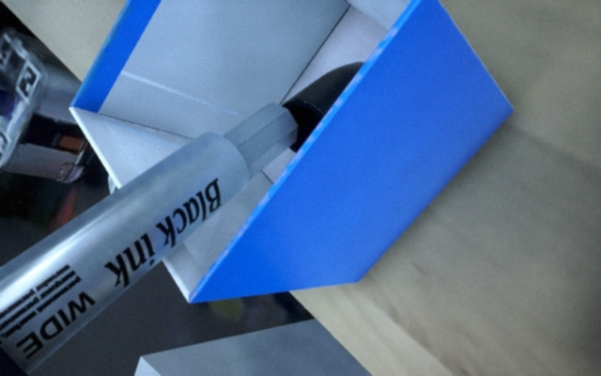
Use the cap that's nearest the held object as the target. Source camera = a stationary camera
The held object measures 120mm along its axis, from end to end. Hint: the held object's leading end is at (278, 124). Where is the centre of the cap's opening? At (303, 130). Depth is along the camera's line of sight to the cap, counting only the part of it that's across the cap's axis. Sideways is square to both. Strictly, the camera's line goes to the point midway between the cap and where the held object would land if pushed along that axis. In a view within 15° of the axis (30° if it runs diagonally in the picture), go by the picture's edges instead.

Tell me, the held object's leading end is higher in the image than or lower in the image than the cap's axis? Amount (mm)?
7 mm higher
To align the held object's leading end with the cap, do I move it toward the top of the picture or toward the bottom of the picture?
Down
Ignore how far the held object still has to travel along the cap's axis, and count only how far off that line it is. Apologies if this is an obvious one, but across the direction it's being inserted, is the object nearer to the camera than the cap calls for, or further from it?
further
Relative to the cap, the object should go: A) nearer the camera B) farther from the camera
A
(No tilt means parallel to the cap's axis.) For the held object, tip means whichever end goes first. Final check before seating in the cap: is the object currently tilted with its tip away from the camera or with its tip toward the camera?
It is tilted with its tip 3° toward the camera.
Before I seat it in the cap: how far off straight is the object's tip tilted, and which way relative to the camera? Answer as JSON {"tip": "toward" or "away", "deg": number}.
{"tip": "toward", "deg": 3}
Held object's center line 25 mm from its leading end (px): (232, 160)
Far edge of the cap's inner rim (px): (288, 141)
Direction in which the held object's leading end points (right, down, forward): [0.54, -0.53, 0.65]
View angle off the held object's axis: 46 degrees
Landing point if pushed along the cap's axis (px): (283, 121)
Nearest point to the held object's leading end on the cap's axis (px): (299, 133)
